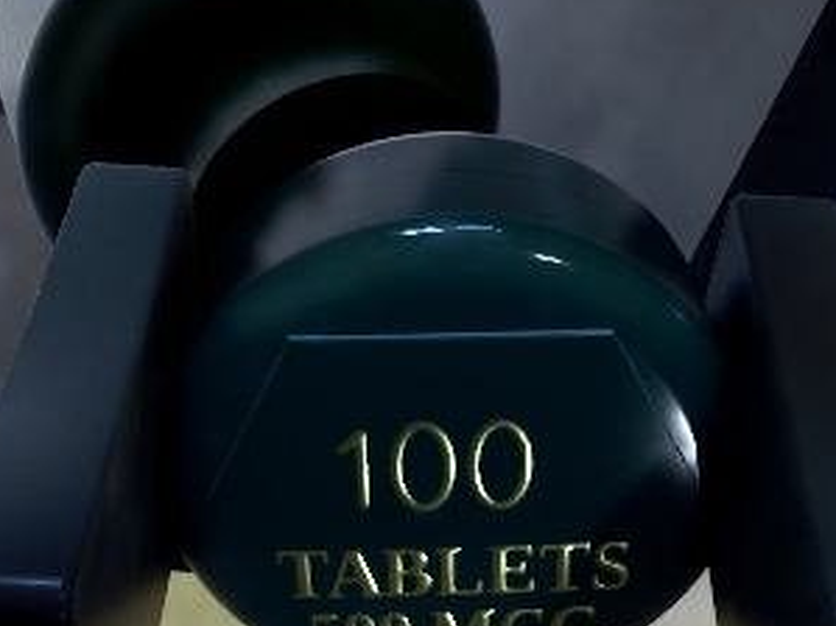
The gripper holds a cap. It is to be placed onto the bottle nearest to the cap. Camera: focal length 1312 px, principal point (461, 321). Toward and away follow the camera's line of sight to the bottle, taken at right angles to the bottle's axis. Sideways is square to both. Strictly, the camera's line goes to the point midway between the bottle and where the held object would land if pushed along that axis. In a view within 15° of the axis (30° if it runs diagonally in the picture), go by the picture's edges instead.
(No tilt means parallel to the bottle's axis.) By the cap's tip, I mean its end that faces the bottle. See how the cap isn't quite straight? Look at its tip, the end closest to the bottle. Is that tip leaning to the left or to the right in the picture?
Right
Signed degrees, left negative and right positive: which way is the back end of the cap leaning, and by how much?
-18°
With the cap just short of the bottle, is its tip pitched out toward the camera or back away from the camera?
Back away from the camera
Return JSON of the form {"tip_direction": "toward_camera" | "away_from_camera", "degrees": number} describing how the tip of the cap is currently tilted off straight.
{"tip_direction": "away_from_camera", "degrees": 10}
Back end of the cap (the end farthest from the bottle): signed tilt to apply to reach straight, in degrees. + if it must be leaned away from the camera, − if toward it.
10°
